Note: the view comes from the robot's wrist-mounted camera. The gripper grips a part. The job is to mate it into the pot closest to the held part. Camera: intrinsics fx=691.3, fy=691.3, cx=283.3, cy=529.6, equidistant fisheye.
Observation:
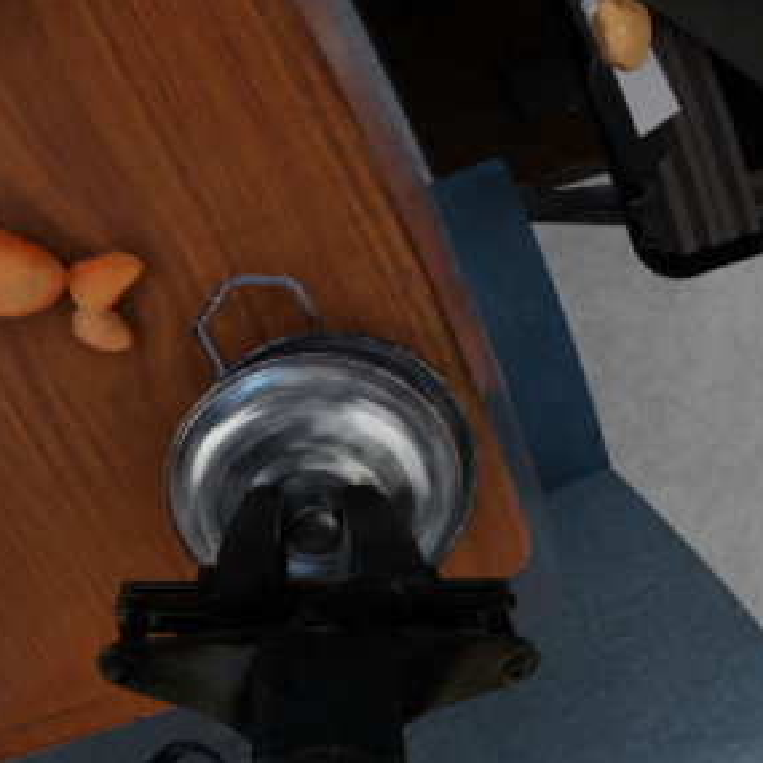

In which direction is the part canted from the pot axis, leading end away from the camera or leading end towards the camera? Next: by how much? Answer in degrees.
8° towards
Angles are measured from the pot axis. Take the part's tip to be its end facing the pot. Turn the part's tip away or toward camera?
away
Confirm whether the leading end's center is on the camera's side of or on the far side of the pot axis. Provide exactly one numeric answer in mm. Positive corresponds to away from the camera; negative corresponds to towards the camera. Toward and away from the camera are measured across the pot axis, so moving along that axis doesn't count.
1
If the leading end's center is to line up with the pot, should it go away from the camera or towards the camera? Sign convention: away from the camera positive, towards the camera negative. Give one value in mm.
-1
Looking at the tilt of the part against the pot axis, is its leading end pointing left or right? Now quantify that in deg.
1° right
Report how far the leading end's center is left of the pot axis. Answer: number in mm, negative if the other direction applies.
5
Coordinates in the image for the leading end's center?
(315, 493)
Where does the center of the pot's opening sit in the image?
(330, 481)
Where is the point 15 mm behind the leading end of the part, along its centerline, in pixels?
(316, 518)
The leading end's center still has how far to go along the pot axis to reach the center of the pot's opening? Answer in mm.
Can't tell exactly at this size: about 3 to 26 mm. A closer look would settle it.
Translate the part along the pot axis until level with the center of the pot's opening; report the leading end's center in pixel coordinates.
(315, 484)
